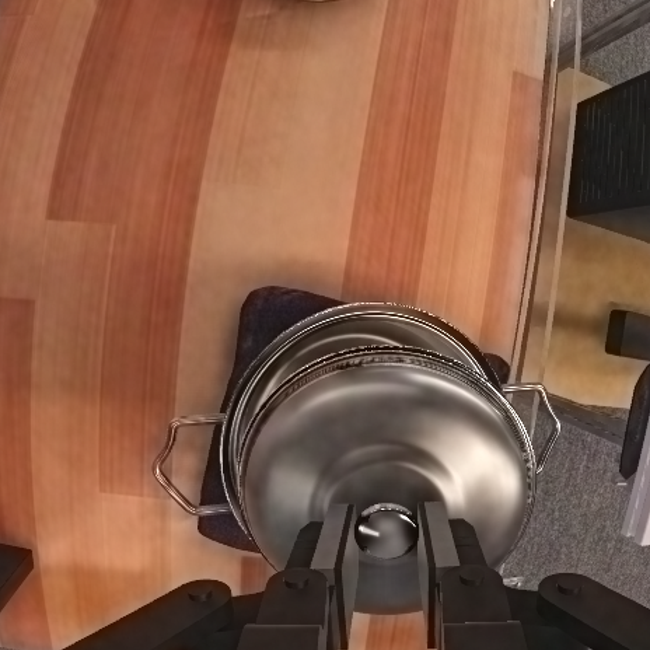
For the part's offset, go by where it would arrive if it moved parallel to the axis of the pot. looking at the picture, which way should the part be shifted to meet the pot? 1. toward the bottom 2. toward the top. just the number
2
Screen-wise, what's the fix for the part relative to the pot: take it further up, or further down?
Take it further up on the screen.
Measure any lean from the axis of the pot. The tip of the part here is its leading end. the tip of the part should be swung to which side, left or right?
left
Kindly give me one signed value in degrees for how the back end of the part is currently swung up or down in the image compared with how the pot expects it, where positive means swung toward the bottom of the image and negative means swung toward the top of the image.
+5°
